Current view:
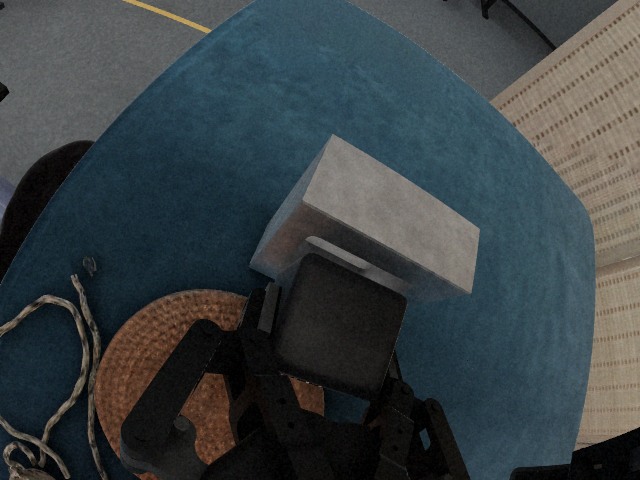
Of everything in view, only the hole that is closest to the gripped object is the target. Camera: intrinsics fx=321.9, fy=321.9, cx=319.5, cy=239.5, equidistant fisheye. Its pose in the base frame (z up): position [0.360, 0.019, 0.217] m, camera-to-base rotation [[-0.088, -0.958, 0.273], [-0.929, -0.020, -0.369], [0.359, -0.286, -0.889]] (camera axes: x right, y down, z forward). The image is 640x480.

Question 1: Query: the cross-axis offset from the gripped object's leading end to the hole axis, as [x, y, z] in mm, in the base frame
[0.2, 0.5, 0.1]
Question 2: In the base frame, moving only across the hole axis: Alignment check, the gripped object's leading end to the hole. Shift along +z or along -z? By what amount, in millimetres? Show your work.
Move right ≈ -0.5 mm, along [-0.42, -0.85, 0.32]
Move farther from the camera ≈ -0.3 mm, along [-0.14, -0.29, -0.95]
z: -0.5 × 0.32 + -0.3 × -0.95 = 0.1 mm
=> +z, 0.1 mm
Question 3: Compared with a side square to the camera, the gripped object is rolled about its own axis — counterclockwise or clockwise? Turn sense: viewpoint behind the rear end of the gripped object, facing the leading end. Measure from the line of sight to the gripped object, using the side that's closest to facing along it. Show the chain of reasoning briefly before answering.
Across its leading end, its midline runs from [292, 261] to [377, 298]
Square to the camera, that would run from [290, 265] to [383, 295]
So it's rolled about 20° clockwise
=> Clockwise
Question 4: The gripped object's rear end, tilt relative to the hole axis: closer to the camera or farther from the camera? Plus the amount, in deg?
Farther, 3°
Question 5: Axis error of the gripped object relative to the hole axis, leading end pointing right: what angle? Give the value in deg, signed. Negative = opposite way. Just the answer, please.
-1
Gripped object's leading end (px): [336, 280]
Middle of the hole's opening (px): [337, 275]
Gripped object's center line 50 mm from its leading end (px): [307, 367]
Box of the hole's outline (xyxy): [274, 233, 416, 302]
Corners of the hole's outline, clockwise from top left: [274, 265], [312, 233], [416, 287], [353, 302]
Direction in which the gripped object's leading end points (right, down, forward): [0.32, -0.88, 0.36]
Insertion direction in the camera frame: [0.33, -0.85, 0.41]
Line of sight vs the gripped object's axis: 75°
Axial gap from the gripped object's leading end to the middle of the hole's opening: 3.0 mm
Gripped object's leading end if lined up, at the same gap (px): [335, 280]
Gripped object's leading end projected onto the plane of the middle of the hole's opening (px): [338, 276]
